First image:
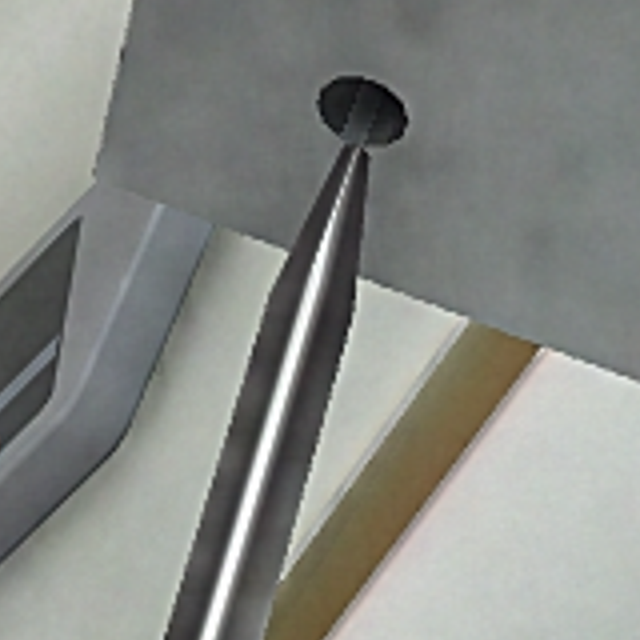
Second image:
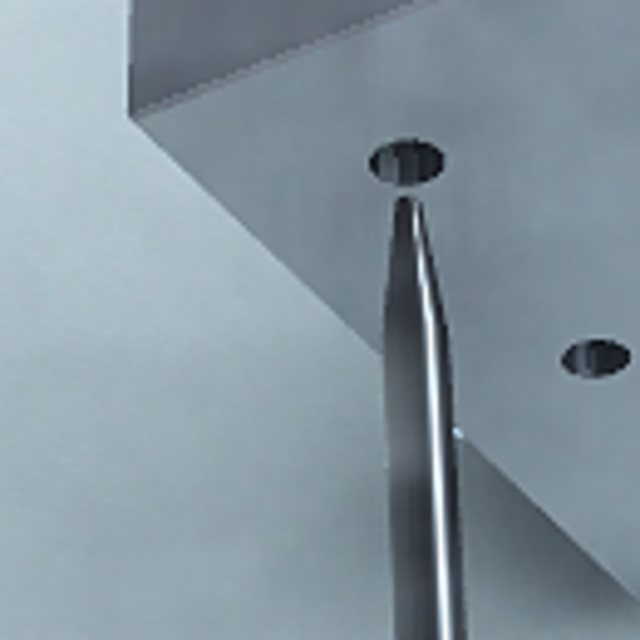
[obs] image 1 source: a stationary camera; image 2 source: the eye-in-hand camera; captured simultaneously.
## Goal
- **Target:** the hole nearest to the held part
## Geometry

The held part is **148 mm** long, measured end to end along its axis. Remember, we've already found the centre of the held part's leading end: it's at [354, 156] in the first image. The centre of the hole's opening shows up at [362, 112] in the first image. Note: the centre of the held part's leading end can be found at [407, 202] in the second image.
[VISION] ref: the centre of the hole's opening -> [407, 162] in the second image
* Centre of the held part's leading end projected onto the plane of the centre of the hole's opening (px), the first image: [368, 119]
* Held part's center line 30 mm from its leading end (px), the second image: [427, 591]
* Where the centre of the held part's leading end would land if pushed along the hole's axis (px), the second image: [406, 167]
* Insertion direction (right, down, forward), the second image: [-0.01, -0.79, 0.61]
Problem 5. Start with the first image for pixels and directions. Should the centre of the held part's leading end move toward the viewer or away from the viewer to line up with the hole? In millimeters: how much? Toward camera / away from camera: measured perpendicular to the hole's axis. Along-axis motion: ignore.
Toward, 0.4 mm
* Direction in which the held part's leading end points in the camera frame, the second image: [-0.03, -0.83, 0.56]
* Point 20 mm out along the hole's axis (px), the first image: [263, 372]
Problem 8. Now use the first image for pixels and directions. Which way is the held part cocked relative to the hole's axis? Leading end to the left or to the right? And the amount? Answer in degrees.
Left, 3°
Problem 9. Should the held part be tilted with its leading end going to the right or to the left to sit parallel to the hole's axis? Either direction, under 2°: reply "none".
Right
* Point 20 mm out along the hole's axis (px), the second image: [416, 402]
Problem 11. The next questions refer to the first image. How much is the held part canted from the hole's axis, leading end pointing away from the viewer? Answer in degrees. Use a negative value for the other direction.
-1
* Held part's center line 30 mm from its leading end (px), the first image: [226, 591]
